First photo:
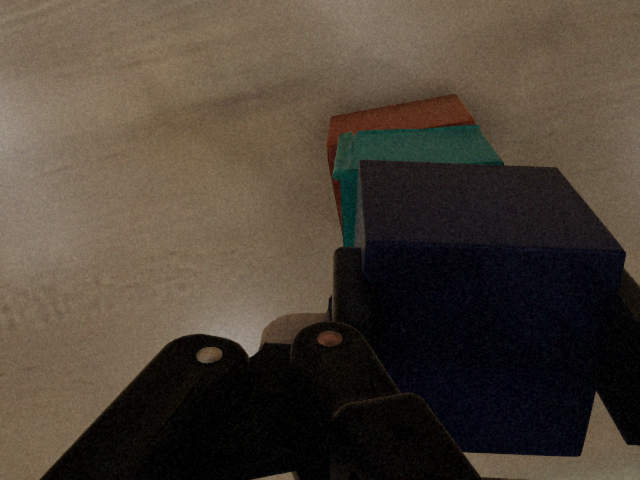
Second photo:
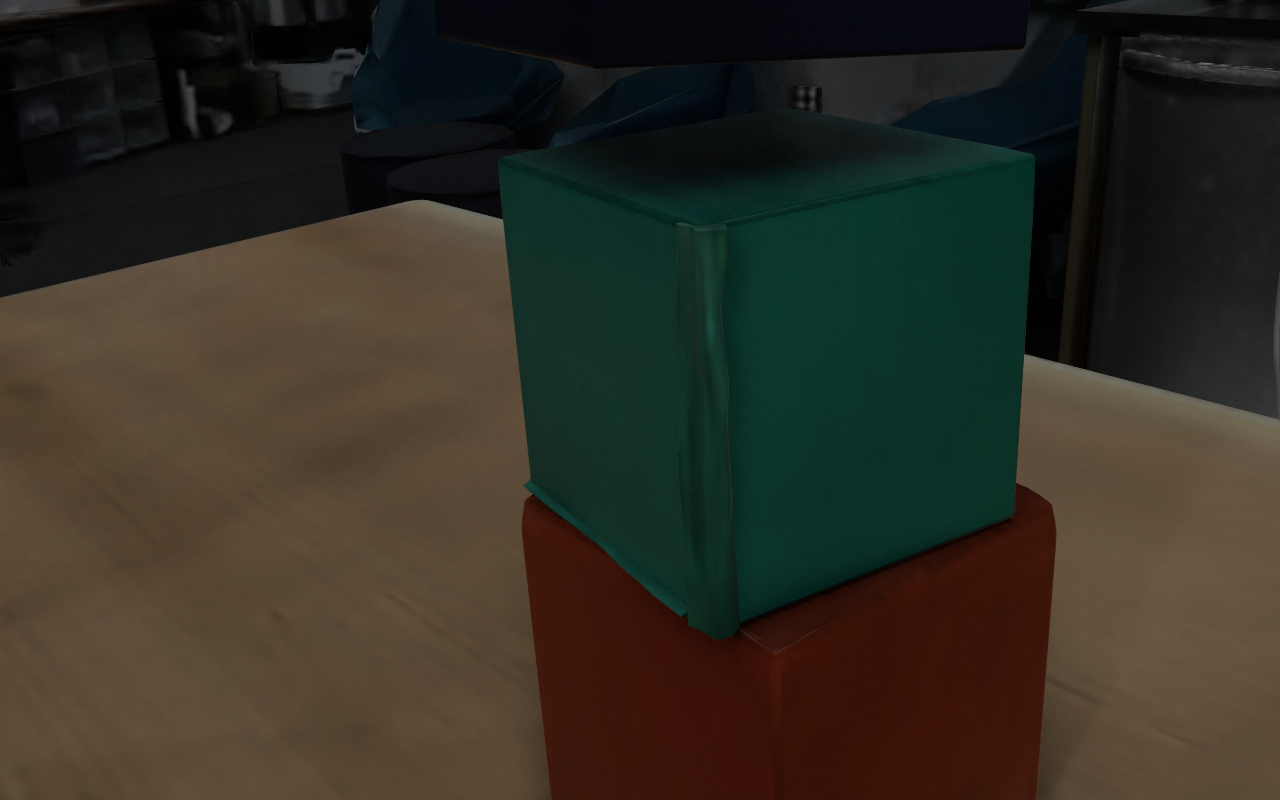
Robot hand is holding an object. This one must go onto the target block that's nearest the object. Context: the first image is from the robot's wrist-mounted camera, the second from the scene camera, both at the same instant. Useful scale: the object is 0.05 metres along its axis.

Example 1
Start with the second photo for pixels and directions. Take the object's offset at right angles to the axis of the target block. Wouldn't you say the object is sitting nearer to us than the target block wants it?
No

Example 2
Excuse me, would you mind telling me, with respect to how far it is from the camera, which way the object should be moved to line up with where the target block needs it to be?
Nearer the camera

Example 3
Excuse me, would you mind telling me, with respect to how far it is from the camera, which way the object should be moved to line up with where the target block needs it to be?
Nearer the camera

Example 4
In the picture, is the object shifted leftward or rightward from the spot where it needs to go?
It's shifted leftward.

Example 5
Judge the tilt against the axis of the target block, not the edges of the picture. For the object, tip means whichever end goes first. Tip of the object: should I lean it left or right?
Right.

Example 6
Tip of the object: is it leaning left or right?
Left.

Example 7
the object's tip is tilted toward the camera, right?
yes

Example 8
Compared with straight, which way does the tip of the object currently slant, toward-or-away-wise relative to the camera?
Toward the camera

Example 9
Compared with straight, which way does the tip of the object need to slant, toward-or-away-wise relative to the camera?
Away from the camera
